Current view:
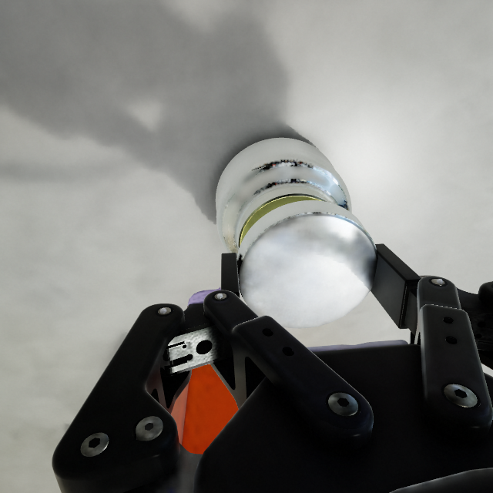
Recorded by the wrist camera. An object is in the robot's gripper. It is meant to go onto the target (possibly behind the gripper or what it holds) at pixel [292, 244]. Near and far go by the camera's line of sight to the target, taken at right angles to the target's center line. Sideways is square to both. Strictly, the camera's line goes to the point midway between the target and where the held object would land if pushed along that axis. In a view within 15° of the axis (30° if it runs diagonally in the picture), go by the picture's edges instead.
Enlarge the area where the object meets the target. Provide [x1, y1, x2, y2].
[230, 150, 450, 370]
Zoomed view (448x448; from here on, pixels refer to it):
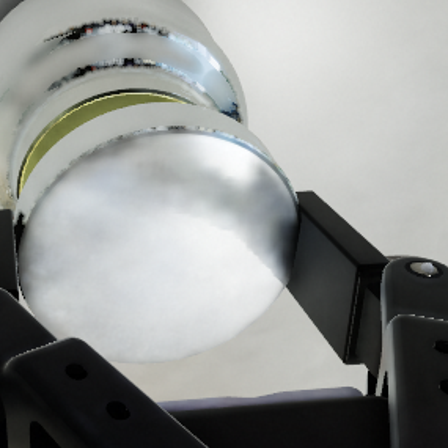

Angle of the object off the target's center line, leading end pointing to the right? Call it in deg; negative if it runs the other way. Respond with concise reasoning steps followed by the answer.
Leading end at (148, 227)
10 mm back along its center line: (157, 251)
If it were straight, that would be at (157, 252)
The difference has a component of 0.3 px to the right
At about 4.53 px/mm, that's 0.3 / 4.53 = 0.1 mm
Its rear end leans asin(0.1 / 10) = 1° that way, so its leading end points to the left
Final answer: -1

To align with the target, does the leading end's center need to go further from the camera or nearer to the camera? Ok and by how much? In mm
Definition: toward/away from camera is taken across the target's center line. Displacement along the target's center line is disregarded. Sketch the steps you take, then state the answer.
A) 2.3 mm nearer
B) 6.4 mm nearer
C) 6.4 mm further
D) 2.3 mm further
Leading end at (148, 227), target at (126, 191)
Gap along the axis ≈ 20.9 mm
Pushed straight on, it lands at (132, 181)
Its miss has a component of 7.5 px nearer to the camera
Scale that way ≈ 3.22 px/mm
Offset = 7.5 / 3.22 = 2.3 mm
Final answer: D

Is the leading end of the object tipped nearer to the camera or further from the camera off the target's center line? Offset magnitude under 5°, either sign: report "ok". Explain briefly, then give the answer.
If it were straight, the object would be seen about 37° from end-on
It's seen about 36° from end-on
Its rear end leans 37 - 36 = 1° nearer to the camera, so its leading end points further from the camera
Final answer: ok

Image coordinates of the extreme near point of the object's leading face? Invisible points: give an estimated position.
(108, 110)

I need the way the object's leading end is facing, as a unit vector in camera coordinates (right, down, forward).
[-0.07, -0.51, 0.86]

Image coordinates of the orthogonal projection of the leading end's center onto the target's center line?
(142, 237)
